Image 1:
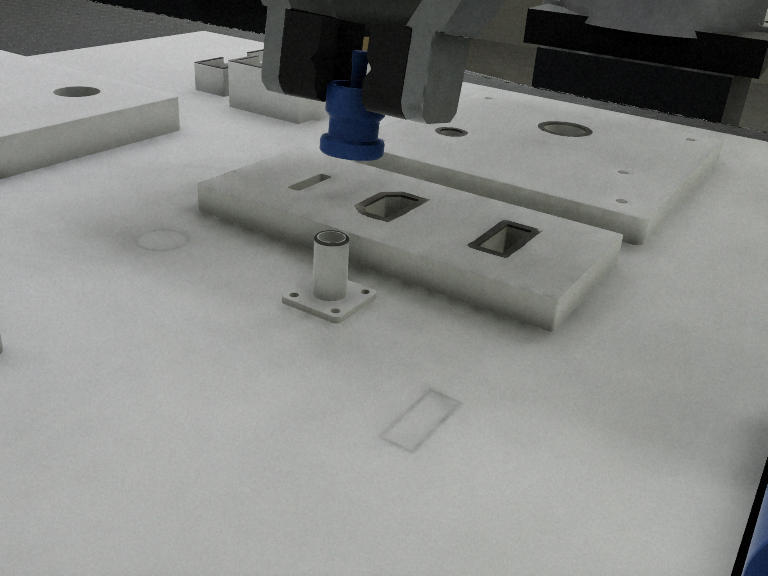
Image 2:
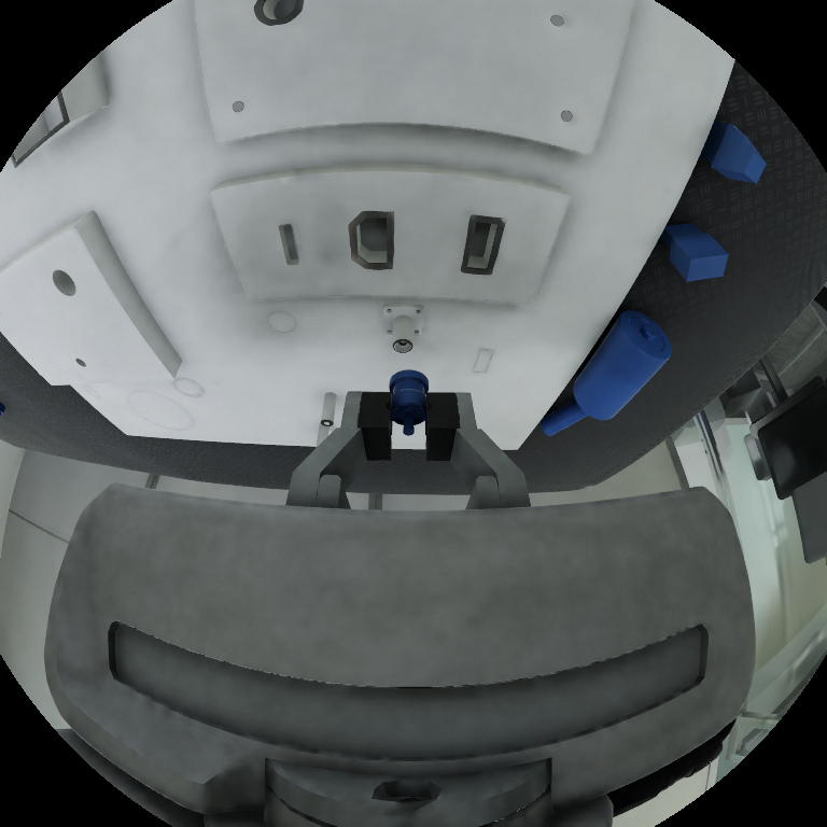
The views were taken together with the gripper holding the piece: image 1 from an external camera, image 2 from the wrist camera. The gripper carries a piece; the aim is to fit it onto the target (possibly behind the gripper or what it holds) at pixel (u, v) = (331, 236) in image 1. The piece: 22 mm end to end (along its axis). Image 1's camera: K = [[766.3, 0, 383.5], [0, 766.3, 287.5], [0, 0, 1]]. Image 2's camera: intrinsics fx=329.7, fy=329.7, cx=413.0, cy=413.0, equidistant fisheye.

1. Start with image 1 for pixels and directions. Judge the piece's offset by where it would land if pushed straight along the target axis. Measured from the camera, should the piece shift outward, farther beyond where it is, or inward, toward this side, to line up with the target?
Inward
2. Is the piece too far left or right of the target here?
right
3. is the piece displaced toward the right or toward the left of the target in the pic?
toward the right
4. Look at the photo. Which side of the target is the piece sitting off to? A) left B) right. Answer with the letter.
B
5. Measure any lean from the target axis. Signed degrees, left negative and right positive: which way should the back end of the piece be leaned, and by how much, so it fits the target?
-3°
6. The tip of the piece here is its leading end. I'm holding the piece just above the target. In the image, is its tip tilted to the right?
No
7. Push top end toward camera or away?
toward
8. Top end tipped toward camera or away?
away
